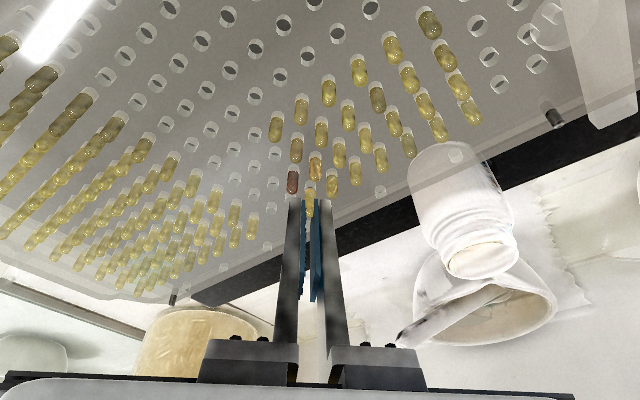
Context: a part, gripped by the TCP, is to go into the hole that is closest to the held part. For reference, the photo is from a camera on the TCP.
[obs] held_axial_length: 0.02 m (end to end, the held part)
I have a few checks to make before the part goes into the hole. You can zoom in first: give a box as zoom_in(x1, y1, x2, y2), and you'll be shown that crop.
zoom_in(260, 140, 360, 240)
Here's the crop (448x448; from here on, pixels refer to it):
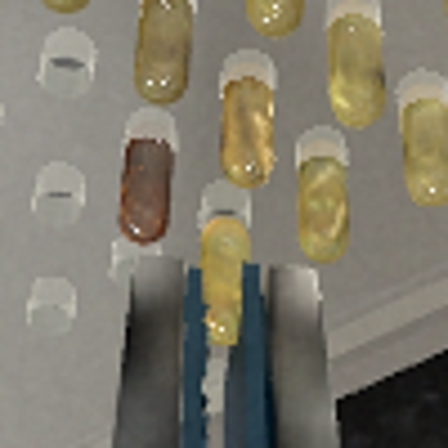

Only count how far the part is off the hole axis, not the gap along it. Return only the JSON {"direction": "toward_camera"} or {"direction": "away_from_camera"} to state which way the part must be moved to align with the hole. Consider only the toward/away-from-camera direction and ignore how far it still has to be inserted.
{"direction": "away_from_camera"}

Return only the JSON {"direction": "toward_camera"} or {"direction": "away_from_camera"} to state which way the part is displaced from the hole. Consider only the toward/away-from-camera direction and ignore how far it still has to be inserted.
{"direction": "toward_camera"}

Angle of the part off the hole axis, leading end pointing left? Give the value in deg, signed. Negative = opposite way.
0

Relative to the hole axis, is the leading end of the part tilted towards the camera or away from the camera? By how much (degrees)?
0 deg

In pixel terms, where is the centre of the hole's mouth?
[224, 226]

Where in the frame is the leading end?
[225, 223]

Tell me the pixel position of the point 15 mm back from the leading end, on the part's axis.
[222, 312]

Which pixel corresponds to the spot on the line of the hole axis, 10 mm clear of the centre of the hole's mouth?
[223, 282]

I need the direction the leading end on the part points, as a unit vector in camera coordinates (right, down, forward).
[0.00, -0.72, 0.70]

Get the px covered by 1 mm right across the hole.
7.7

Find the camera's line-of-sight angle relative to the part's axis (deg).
44 deg

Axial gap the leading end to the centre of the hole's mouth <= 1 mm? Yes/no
No

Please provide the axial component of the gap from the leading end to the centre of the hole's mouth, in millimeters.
4.7 mm

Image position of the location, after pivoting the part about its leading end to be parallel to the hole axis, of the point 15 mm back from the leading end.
[222, 312]

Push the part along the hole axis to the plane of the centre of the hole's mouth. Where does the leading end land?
[226, 198]

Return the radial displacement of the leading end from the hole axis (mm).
5.1 mm
